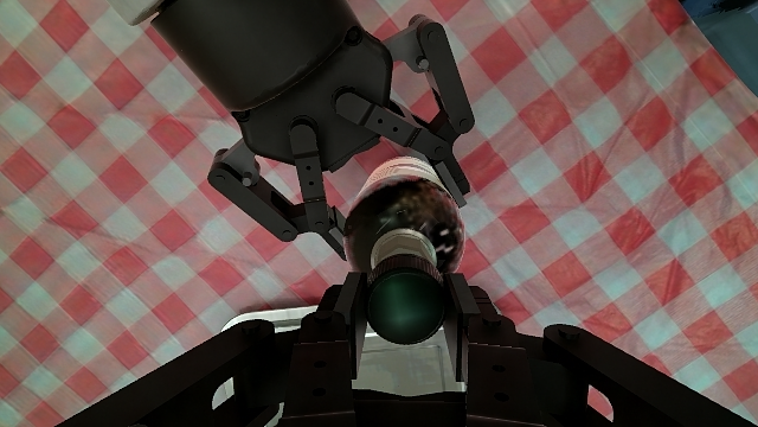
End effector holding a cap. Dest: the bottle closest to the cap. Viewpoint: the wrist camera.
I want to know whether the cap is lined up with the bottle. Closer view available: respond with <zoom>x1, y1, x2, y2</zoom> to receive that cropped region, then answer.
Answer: <zoom>340, 210, 460, 330</zoom>
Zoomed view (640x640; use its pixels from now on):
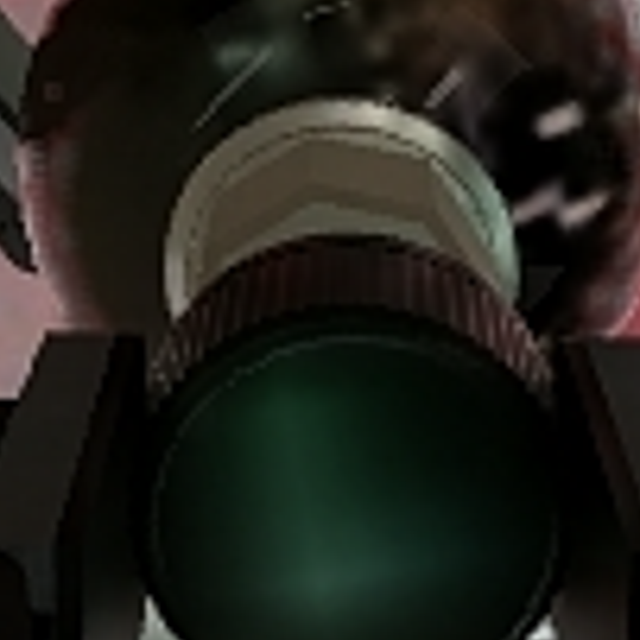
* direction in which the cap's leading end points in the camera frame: [0.05, -0.20, 0.98]
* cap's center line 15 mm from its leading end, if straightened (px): (350, 515)
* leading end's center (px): (348, 425)
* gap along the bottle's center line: 6 mm
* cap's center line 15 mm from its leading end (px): (350, 512)
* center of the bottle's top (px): (341, 338)
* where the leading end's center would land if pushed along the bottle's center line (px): (348, 392)

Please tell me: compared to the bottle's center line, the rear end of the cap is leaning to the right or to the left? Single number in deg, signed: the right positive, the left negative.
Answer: 0
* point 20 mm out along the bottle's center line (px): (341, 446)
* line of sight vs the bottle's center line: 21 deg

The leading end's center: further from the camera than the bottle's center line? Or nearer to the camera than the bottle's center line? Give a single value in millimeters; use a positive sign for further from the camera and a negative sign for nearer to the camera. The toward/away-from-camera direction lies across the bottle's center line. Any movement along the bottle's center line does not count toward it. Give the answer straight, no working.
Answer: 4

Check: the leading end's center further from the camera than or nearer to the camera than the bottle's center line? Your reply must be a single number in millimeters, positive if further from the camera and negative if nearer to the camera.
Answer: 4
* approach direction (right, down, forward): [0.06, -0.22, 0.97]
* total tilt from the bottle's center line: 1 deg
